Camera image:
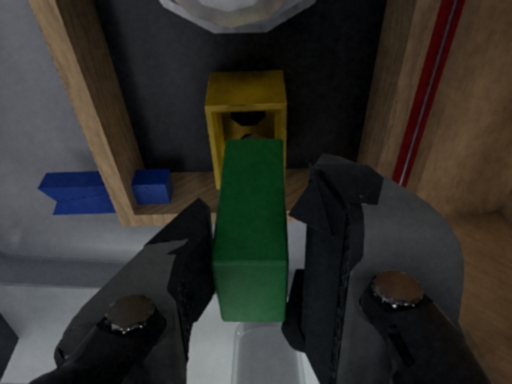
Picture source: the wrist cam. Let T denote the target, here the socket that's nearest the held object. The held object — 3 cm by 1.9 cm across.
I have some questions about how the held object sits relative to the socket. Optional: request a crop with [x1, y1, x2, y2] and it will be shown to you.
[110, 80, 370, 340]
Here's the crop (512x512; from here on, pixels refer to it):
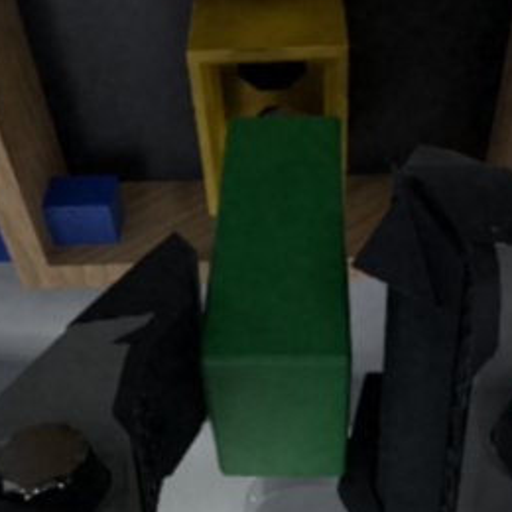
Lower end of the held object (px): (286, 152)
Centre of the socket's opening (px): (272, 139)
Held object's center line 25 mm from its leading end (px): (283, 250)
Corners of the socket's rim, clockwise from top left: (201, 63), (334, 59), (332, 204), (220, 207)
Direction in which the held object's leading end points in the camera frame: [0.02, -0.70, 0.71]
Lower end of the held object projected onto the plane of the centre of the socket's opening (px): (286, 149)
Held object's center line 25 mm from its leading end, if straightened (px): (288, 250)

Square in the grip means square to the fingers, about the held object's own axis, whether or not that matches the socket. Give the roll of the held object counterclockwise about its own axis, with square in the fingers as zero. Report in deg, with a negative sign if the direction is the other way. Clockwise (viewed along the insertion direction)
0

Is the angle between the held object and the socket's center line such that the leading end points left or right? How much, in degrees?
2 degrees right

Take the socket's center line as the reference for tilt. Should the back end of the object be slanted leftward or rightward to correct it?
It should be slanted rightward.

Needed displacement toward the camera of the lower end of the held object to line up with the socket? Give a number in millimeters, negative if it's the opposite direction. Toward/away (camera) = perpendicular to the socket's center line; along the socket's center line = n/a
2.3

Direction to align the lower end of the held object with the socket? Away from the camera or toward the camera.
Toward
